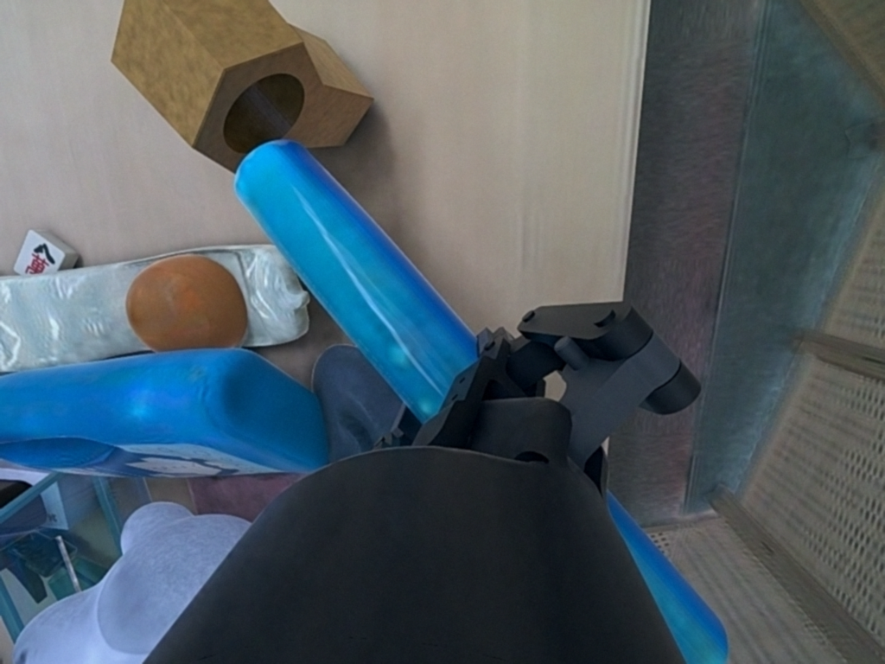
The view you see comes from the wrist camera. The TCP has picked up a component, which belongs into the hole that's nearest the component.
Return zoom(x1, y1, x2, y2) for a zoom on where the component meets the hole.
zoom(50, 0, 460, 410)
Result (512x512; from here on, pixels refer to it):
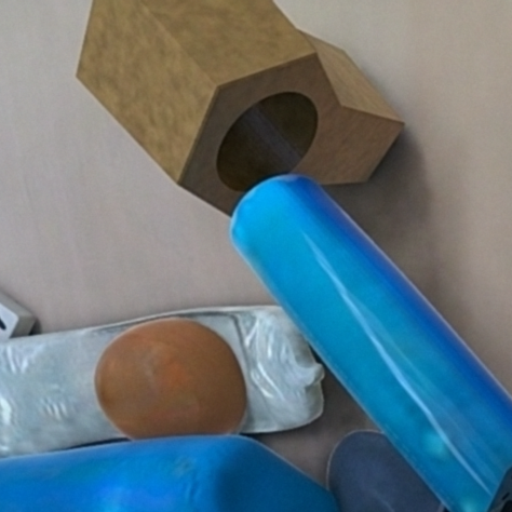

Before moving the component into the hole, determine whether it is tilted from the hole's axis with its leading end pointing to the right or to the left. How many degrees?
right, 1°
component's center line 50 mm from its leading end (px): [353, 305]
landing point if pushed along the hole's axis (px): [240, 175]
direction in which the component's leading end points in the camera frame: [-0.65, -0.75, 0.12]
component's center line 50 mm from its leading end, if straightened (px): [363, 310]
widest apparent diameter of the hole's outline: 121 px
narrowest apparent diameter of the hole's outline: 75 px

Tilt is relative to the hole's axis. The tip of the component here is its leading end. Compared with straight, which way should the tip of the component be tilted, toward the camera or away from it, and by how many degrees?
Toward the camera, 14°
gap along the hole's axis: 22 mm
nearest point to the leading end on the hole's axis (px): [309, 189]
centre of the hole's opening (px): [270, 145]
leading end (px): [279, 218]
